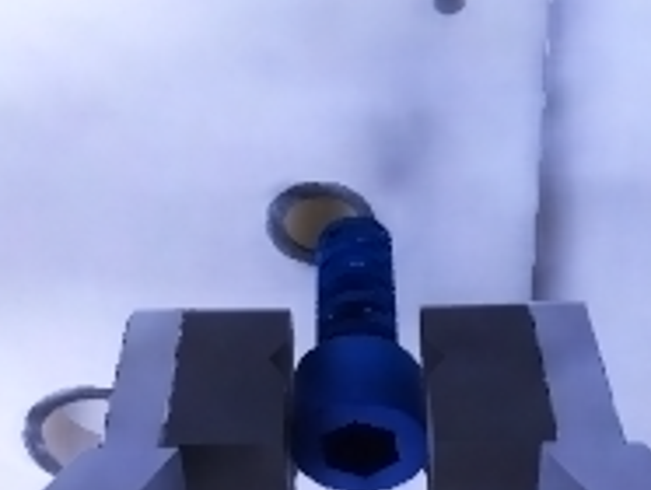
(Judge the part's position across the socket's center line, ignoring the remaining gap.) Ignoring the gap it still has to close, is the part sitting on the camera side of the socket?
Yes
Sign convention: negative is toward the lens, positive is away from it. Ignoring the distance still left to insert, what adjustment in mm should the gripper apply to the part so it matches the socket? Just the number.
4.0
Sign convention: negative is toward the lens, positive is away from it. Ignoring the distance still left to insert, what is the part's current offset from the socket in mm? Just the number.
-4.0
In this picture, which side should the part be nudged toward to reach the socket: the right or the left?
It should be nudged toward the left.
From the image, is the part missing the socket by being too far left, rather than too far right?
No
